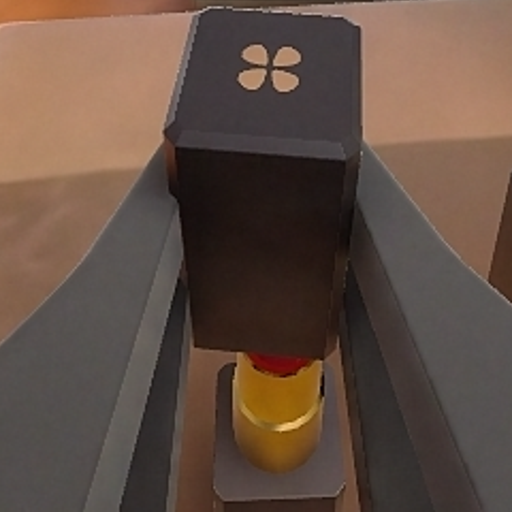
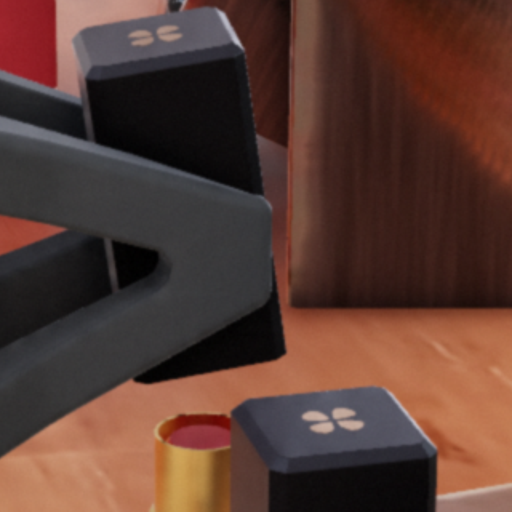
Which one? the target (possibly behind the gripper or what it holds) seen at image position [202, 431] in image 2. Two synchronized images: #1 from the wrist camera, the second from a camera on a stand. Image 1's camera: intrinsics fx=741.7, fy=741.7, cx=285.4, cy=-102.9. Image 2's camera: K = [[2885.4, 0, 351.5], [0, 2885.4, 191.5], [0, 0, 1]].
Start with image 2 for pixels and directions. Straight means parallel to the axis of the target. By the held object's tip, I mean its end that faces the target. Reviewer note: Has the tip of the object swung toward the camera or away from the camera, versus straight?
The tip has swung 2° away from the camera.
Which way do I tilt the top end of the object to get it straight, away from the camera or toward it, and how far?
Away from the camera, 2 degrees
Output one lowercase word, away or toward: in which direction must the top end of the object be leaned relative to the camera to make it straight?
away
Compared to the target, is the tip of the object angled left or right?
Right.
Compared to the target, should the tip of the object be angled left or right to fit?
Left.
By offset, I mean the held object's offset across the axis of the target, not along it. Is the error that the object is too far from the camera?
Yes
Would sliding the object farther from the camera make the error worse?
Yes
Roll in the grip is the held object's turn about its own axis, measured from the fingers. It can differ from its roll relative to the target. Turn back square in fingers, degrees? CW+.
-7°
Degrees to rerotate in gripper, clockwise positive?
-7°
